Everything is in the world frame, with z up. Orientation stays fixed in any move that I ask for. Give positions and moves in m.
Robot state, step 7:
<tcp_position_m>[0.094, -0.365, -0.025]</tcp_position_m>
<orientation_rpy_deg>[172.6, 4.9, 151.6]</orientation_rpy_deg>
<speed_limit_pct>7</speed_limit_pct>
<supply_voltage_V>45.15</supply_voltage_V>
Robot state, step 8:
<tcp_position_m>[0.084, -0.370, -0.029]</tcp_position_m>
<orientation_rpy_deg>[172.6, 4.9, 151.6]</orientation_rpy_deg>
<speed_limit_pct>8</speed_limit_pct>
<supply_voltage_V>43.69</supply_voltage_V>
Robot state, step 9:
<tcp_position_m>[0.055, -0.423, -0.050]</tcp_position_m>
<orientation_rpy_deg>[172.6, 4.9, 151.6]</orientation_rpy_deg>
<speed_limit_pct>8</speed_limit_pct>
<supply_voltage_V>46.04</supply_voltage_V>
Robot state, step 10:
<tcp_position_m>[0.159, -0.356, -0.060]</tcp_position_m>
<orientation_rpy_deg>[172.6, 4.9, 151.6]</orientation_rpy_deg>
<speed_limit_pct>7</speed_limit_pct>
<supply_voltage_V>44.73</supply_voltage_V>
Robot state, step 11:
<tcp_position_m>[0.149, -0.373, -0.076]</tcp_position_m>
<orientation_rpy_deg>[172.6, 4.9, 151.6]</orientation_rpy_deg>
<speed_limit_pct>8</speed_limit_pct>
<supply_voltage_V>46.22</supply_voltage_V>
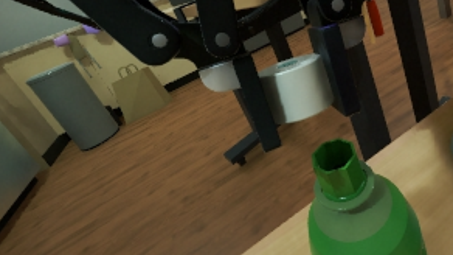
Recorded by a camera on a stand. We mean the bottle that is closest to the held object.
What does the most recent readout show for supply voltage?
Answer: 46.22 V

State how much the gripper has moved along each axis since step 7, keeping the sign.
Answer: [0.055, -0.008, -0.051]

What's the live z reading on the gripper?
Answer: -0.076 m

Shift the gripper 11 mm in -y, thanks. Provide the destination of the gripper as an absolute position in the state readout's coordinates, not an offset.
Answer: [0.149, -0.384, -0.076]

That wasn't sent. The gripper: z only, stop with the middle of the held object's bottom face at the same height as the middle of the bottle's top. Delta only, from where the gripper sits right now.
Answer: [0.000, 0.000, -0.037]
